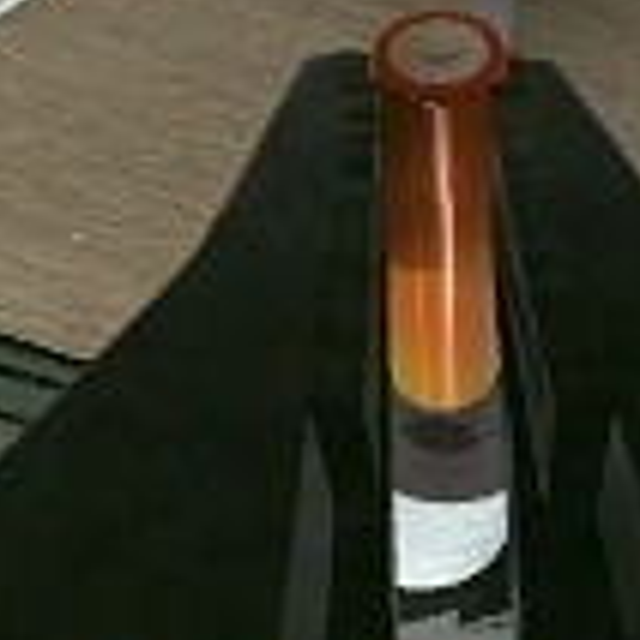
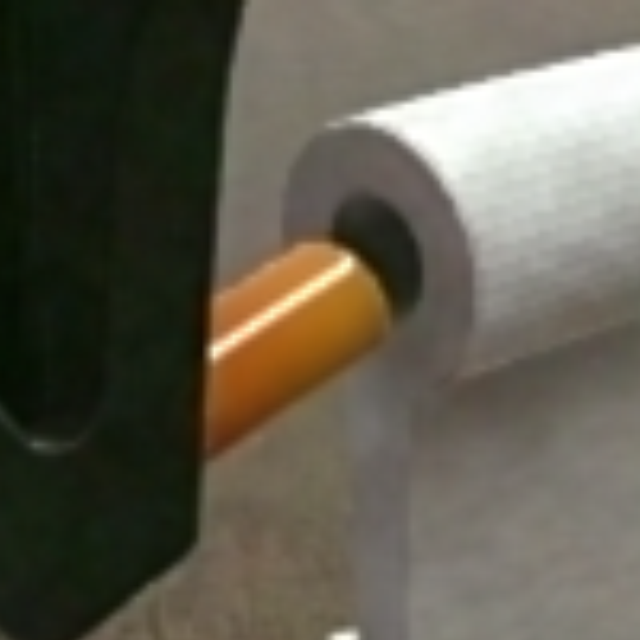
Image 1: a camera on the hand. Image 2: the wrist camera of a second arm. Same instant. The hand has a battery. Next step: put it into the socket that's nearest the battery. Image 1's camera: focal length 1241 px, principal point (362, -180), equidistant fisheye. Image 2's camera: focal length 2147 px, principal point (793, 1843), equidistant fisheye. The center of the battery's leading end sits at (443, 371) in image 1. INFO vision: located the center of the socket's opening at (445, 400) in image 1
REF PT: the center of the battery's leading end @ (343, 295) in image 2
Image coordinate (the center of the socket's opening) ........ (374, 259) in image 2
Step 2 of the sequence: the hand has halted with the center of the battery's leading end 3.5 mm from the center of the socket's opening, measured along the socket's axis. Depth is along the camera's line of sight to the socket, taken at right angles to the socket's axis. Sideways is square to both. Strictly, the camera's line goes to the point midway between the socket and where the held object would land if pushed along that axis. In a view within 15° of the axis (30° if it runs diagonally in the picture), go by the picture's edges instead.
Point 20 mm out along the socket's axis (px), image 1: (463, 319)
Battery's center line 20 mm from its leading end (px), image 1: (442, 247)
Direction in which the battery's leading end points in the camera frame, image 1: [0.05, 0.86, 0.51]
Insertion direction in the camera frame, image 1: [-0.02, 0.75, 0.67]
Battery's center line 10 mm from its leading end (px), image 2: (245, 358)
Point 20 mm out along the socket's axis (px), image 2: (151, 339)
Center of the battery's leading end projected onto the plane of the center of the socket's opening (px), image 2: (380, 282)
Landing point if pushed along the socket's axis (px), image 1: (441, 383)
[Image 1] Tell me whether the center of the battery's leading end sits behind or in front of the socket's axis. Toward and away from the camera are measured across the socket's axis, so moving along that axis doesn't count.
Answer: Behind
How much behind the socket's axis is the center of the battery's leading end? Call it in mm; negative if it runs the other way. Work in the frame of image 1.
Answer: 1.8
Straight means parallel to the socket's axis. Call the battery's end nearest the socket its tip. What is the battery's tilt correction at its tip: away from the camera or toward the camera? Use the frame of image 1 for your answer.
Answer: The tip needs 9.6° away from the camera.
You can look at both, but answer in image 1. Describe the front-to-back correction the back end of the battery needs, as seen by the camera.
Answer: Leaning toward the camera
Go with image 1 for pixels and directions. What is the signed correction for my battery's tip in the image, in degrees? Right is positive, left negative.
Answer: -6.5°
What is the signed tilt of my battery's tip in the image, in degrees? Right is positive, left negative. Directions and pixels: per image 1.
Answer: 6.5°
